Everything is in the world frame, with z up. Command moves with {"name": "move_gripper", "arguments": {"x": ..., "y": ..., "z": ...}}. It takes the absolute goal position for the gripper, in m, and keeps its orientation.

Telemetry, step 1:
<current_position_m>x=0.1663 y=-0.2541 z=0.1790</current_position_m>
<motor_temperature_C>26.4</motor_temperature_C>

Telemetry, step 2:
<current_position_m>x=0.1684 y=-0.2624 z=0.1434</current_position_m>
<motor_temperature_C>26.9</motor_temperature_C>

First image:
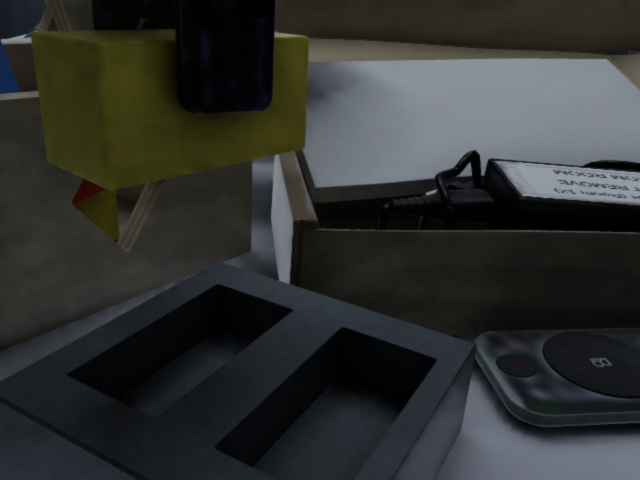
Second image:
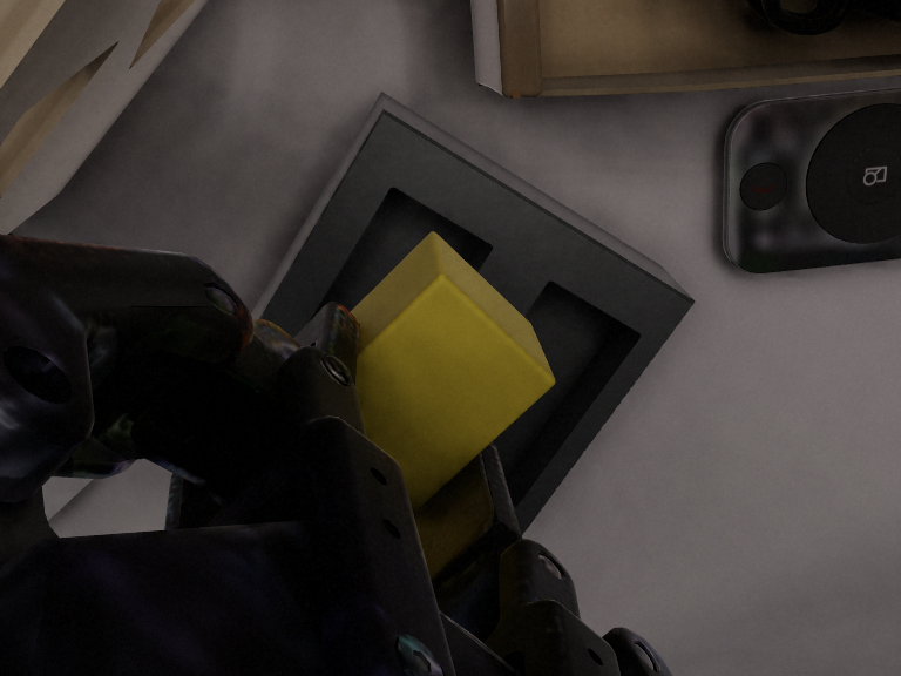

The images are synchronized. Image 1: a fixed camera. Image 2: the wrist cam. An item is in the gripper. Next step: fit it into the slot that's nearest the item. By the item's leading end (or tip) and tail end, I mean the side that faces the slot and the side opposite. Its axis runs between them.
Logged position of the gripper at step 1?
x=0.1663 y=-0.2541 z=0.1790
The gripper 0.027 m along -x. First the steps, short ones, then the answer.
Now at x=0.1684 y=-0.2624 z=0.1434
Move by x=-0.0270 y=0.0000 z=0.0000
x: 0.1684 - 0.0270 = 0.1414
y: -0.2624 + 0.0000 = -0.2624
z: 0.1434 + 0.0000 = 0.1434
Answer: {"name": "move_gripper", "arguments": {"x": 0.1414, "y": -0.2624, "z": 0.1434}}
